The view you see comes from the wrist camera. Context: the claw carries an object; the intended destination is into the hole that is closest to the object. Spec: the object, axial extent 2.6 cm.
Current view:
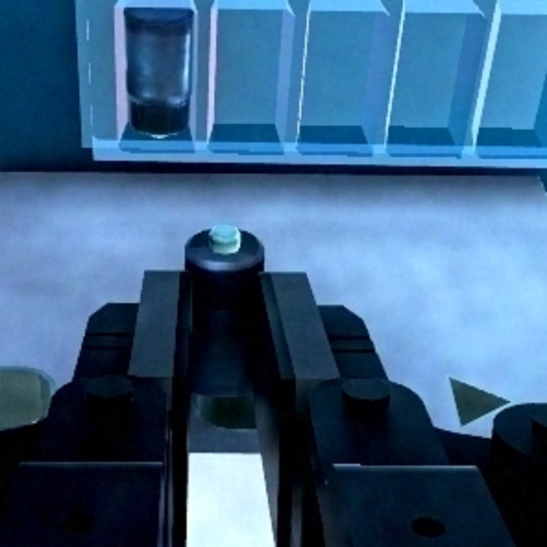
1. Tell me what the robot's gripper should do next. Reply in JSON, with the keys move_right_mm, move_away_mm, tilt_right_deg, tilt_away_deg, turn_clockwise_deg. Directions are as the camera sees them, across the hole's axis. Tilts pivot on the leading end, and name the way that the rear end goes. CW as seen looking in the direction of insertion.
{"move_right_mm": 3.0, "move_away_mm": 1.7, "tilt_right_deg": 0, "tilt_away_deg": -6, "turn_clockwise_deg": 0}
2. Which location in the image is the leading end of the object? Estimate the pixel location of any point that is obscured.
(221, 376)
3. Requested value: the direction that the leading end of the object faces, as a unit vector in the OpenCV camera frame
[-0.01, 0.87, 0.49]
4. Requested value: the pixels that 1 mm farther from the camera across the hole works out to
4.9
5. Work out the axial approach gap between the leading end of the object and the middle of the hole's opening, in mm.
6.7
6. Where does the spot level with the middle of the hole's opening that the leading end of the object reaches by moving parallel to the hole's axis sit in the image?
(220, 406)
